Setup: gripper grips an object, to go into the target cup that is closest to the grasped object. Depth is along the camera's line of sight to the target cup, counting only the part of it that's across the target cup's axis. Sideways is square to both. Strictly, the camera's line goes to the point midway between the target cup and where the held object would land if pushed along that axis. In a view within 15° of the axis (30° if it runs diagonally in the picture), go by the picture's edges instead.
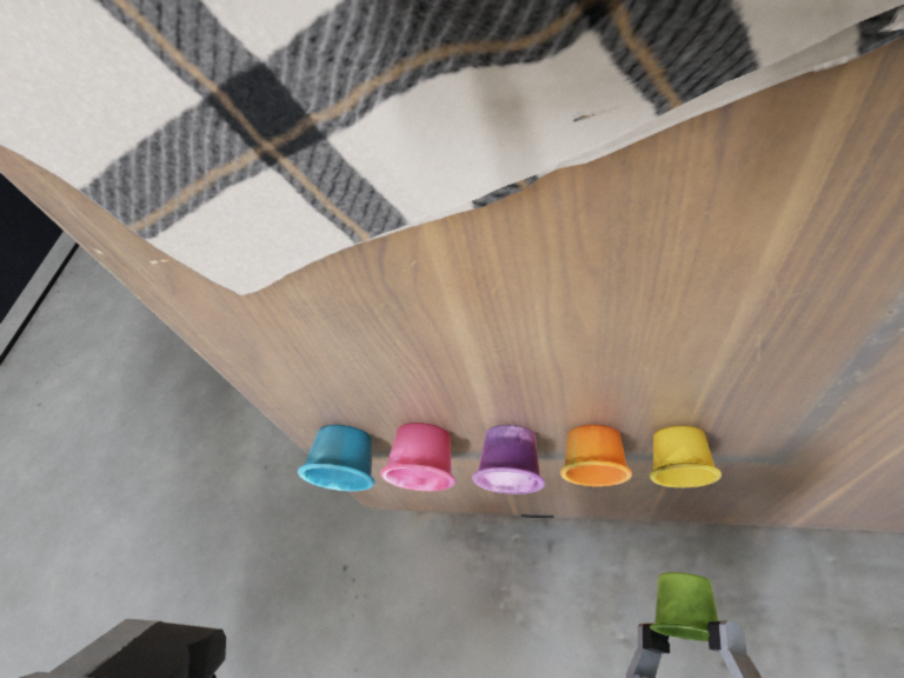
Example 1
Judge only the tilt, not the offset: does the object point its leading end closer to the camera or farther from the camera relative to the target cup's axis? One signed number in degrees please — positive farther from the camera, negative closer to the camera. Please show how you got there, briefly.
If it were straight, the object would be seen about 80° from end-on
It's seen about 77° from end-on
Its back end leans 80 - 77 = 3° closer to the camera, so its leading end points farther from the camera
Answer: 3
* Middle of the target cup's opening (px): (684, 477)
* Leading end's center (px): (684, 578)
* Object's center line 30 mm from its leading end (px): (686, 622)
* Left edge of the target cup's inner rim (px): (655, 478)
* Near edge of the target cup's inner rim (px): (683, 467)
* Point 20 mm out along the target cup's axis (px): (688, 501)
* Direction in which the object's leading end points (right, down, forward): [0.18, -0.81, 0.56]
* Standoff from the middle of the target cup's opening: 80.5 mm
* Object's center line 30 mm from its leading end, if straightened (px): (690, 623)
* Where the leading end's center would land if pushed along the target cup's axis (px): (670, 474)
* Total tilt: 5 degrees
